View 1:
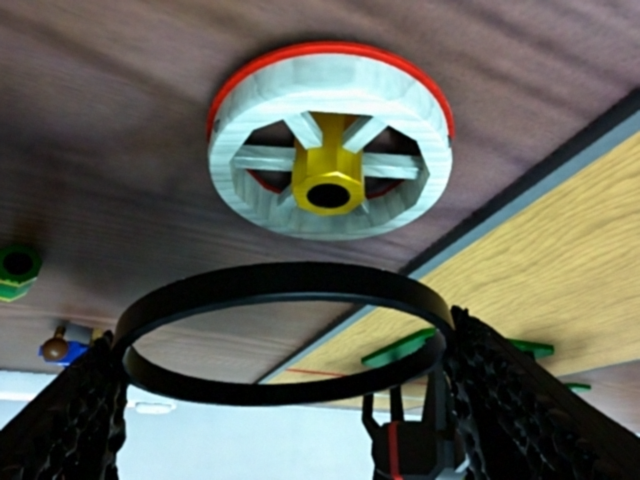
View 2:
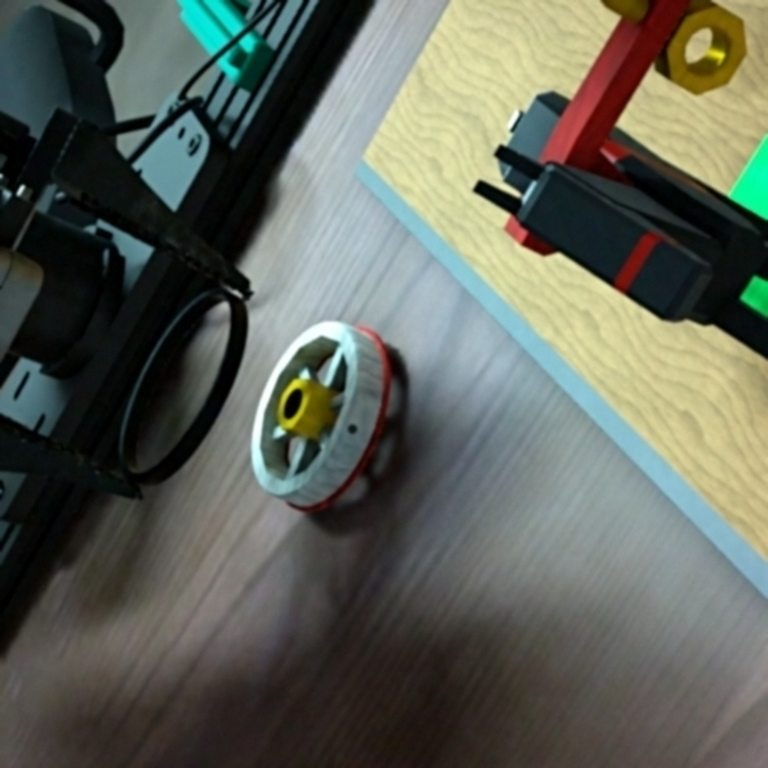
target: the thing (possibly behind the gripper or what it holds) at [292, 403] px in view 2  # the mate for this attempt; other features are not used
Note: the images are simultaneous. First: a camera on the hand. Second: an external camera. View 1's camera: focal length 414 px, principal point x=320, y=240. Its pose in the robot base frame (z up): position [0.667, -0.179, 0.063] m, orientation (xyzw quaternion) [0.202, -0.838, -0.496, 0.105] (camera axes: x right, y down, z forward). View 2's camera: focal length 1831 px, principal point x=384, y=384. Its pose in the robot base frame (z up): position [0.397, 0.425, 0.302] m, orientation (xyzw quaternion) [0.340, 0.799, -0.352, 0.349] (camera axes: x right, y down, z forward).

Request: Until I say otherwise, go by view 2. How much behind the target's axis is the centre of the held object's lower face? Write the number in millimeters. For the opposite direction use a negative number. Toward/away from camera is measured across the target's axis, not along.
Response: -2
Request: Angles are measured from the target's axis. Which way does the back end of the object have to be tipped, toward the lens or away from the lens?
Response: Toward the lens
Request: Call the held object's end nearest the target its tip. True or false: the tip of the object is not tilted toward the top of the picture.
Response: True
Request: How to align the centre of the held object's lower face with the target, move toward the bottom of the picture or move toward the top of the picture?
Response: Up
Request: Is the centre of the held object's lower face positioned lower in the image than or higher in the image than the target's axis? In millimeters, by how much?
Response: 8 mm lower
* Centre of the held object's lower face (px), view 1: x=289, y=342
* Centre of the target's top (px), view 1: x=328, y=196
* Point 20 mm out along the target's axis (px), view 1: x=326, y=262
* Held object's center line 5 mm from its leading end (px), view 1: x=289, y=364
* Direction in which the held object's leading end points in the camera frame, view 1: [-0.07, -0.83, 0.56]
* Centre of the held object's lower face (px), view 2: x=189, y=389
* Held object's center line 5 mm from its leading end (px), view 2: x=177, y=383
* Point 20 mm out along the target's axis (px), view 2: x=245, y=385
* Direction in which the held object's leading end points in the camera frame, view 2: [0.80, 0.42, 0.43]
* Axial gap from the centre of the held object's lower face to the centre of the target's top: 40 mm
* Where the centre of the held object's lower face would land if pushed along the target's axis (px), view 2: x=286, y=426
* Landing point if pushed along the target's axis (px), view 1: x=297, y=198
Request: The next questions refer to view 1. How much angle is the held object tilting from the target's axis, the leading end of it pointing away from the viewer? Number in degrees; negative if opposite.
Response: +5
